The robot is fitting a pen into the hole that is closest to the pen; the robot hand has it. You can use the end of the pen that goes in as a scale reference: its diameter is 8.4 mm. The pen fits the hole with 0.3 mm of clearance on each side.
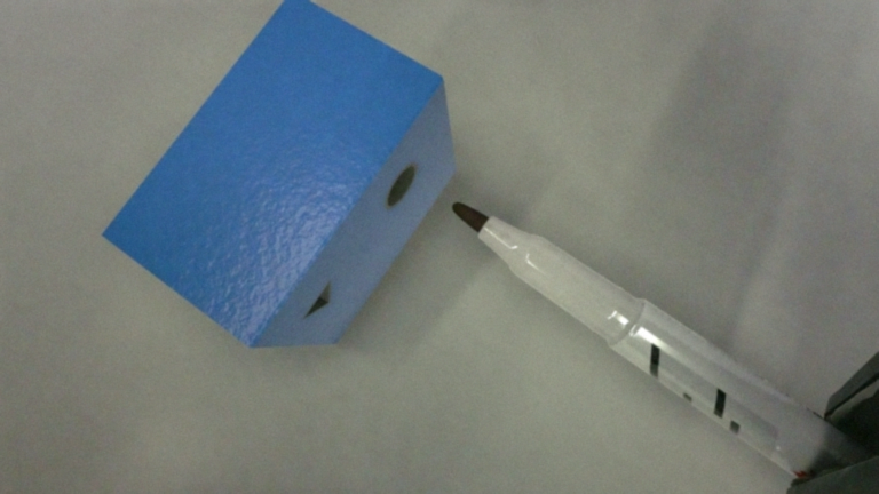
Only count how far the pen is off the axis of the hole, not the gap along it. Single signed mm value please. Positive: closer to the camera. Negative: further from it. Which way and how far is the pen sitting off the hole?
6
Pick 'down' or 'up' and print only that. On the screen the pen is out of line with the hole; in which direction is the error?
up
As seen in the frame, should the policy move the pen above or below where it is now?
Below
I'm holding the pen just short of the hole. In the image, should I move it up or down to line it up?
down
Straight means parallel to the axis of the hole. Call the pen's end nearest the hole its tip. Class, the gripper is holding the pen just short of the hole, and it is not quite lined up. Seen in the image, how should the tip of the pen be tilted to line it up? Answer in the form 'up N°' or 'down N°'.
down 2°
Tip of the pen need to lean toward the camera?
No
